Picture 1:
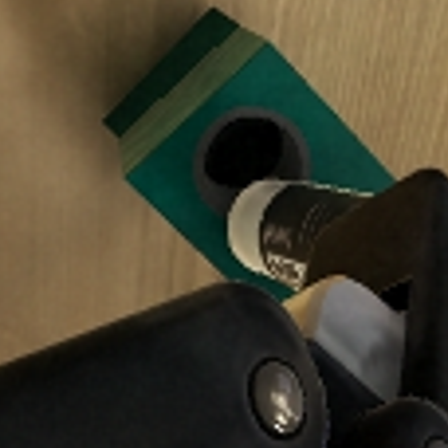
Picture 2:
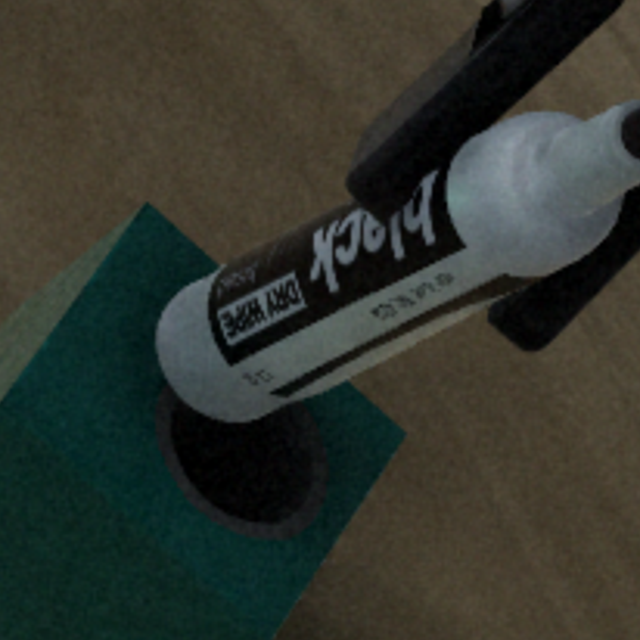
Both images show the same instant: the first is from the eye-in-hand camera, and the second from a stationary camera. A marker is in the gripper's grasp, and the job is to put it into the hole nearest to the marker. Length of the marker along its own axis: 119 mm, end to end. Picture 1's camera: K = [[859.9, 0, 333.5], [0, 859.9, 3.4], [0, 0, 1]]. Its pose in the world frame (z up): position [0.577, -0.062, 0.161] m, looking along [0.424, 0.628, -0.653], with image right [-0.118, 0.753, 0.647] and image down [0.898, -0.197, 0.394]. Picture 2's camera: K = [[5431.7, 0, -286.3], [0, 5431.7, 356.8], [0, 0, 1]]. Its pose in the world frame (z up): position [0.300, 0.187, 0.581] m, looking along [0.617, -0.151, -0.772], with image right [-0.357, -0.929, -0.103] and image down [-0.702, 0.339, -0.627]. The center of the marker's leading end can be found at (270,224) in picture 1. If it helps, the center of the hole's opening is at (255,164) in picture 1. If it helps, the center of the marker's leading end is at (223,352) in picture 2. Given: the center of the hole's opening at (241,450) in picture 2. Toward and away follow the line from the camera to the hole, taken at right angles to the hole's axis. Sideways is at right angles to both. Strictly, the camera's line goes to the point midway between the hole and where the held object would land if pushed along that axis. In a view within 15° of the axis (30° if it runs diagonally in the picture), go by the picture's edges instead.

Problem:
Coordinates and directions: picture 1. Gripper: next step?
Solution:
Swing the marker's back end 10° to the left and 11° toward the bottom of the picture, pivoting on its leading end. Shift the marker 2 mm to the left and 11 mm toward the top of the picture. Then slide it straight in.
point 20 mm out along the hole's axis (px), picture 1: (275,191)
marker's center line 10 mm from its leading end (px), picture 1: (290,230)
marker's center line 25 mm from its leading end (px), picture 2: (305,309)
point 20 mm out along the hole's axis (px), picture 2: (326,387)
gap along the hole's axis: 5 mm
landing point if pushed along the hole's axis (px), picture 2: (203,367)
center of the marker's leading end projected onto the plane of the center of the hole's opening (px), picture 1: (266,217)
